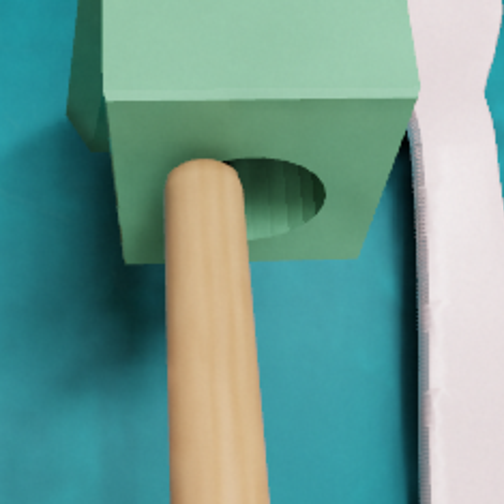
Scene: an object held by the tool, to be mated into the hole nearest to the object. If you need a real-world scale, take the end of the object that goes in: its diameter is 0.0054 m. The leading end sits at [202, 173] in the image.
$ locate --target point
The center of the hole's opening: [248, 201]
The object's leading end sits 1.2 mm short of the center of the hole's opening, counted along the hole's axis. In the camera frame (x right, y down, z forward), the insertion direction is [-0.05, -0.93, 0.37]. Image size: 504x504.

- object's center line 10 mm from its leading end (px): [209, 317]
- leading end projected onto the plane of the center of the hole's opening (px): [201, 158]
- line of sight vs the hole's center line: 59°

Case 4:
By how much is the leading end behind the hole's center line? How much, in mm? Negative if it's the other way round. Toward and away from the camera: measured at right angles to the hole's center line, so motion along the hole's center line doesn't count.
-5.7
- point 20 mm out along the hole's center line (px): [267, 479]

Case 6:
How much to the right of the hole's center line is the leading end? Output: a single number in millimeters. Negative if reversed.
-3.0

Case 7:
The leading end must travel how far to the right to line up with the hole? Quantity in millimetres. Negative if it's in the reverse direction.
3.0
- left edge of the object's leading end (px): [162, 176]

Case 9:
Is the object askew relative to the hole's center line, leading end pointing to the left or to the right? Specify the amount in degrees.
0°
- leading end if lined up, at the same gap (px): [249, 216]
